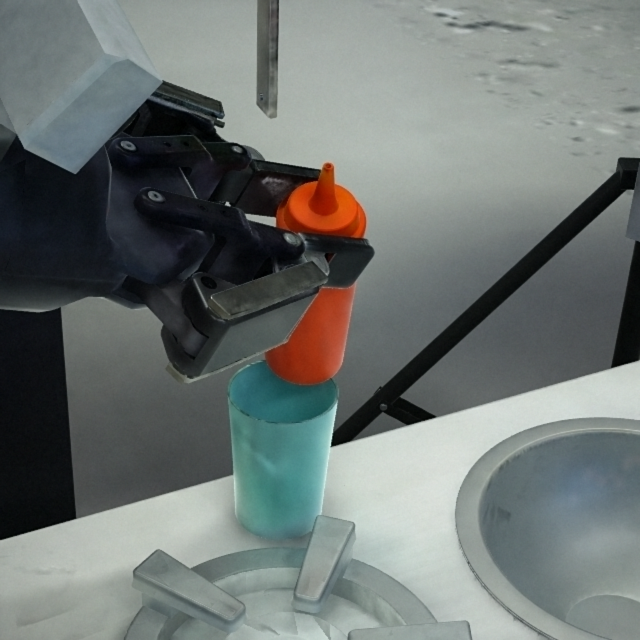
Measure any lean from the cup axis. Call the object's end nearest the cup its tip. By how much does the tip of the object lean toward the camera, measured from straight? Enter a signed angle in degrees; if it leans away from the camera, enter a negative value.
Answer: -16°
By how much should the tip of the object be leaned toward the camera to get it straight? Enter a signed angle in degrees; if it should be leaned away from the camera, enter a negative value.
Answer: 16°
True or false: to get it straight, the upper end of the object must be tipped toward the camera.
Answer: False
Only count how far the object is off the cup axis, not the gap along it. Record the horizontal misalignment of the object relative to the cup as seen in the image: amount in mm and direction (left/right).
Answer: 8 mm right
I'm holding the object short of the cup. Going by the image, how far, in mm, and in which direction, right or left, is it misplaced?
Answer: 8 mm, right
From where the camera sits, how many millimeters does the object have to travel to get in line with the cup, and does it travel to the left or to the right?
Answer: 8 mm, to the left
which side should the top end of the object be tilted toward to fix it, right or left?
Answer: left
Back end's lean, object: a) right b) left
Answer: a
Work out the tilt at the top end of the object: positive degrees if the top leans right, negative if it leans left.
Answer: +3°
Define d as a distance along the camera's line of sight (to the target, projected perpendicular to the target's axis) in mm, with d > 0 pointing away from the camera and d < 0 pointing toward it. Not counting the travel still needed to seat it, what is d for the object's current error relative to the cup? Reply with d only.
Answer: 17
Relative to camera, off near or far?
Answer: Far
